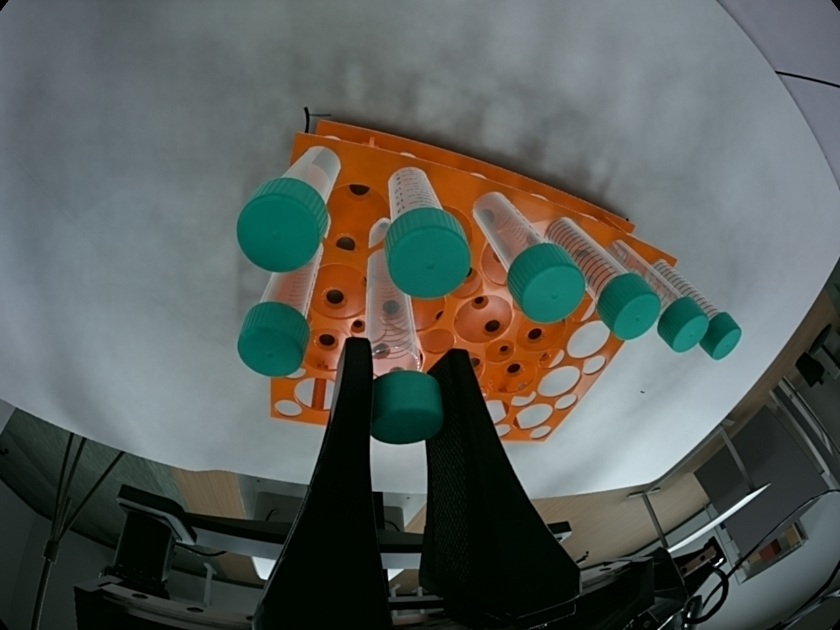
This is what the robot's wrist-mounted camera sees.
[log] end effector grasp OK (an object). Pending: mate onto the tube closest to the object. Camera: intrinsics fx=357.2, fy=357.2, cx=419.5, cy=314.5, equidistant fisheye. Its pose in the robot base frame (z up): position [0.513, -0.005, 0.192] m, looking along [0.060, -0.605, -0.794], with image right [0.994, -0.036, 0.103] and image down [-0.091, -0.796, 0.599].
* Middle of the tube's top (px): (392,367)
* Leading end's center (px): (401,393)
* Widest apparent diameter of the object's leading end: 77 px
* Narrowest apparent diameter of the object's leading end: 44 px
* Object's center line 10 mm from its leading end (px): (405,424)
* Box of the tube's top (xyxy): [364, 346, 420, 385]
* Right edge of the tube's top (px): (420,364)
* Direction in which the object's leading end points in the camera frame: [-0.13, -0.67, 0.73]
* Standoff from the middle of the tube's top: 9.1 mm
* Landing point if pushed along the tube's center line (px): (399,370)

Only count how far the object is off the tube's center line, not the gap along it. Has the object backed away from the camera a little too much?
Yes

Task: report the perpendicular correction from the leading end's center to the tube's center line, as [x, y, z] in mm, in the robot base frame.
[-1.9, 1.5, 0.0]

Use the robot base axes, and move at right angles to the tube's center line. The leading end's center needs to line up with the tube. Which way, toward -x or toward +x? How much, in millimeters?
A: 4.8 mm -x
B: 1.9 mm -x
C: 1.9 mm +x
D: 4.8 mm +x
B

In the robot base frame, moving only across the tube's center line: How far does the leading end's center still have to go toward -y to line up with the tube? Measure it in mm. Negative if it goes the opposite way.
-1.5

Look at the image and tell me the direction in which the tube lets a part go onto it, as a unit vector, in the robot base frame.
[0.00, 0.00, -1.00]

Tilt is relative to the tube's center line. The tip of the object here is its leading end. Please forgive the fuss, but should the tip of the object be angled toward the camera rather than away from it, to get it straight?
No

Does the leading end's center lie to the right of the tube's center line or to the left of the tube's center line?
Right

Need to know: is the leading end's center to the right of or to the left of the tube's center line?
Right
